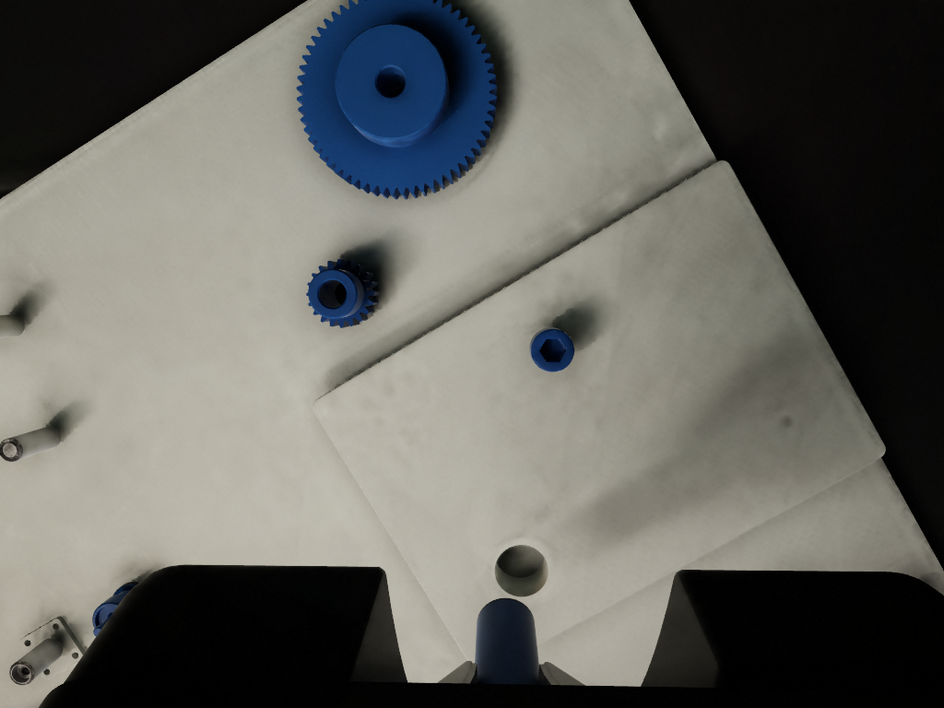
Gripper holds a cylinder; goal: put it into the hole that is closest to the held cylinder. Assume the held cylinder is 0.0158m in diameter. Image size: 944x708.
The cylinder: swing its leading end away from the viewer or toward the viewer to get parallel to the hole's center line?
Away

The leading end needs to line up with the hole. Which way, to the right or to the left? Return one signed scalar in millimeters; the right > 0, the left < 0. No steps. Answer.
+5.9

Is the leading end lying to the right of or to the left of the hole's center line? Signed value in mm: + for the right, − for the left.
-5.9

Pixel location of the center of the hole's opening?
(521, 570)

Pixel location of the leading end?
(505, 623)

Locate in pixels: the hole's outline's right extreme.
(548, 569)

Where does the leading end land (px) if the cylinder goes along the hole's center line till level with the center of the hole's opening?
(503, 571)

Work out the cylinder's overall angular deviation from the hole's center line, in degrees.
4°
